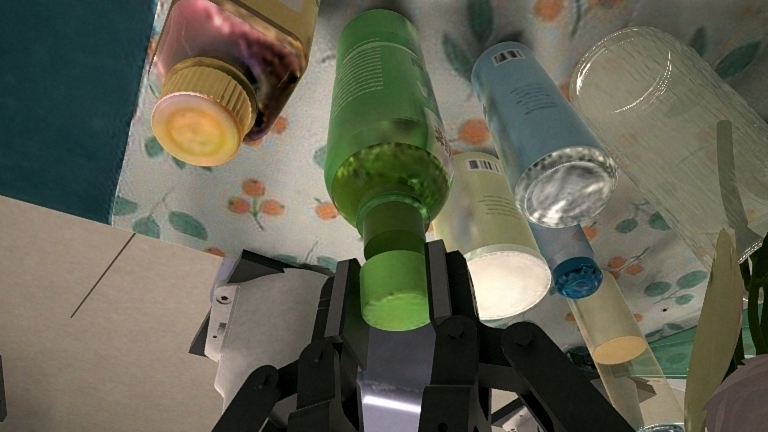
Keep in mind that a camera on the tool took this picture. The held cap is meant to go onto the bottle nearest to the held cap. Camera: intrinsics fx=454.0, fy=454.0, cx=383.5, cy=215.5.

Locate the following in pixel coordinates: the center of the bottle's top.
[395, 252]

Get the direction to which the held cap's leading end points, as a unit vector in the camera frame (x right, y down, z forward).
[-0.05, -0.75, 0.66]

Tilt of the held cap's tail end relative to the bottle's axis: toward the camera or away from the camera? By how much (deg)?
6.2° away

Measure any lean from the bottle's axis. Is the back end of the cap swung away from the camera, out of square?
Yes

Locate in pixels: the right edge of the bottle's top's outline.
[427, 250]

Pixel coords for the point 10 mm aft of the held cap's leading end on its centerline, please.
[399, 294]

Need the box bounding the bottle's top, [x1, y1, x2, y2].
[363, 229, 427, 273]

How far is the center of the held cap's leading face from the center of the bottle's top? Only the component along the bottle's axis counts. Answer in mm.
10.7 mm

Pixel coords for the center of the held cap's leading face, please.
[397, 272]

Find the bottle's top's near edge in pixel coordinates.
[393, 229]

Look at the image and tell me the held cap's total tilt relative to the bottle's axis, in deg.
6.2
